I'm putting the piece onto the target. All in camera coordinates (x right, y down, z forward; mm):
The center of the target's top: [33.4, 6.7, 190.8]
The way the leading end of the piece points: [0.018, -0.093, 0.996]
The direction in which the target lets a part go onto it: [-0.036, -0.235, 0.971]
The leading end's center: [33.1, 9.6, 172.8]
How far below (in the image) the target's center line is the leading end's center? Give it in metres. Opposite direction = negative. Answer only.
-0.0014
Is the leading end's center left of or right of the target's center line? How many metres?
Left, 0.0010 m
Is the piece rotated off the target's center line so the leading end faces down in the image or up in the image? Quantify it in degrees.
Down, 8°
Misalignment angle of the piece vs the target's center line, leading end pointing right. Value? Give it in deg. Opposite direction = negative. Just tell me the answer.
3
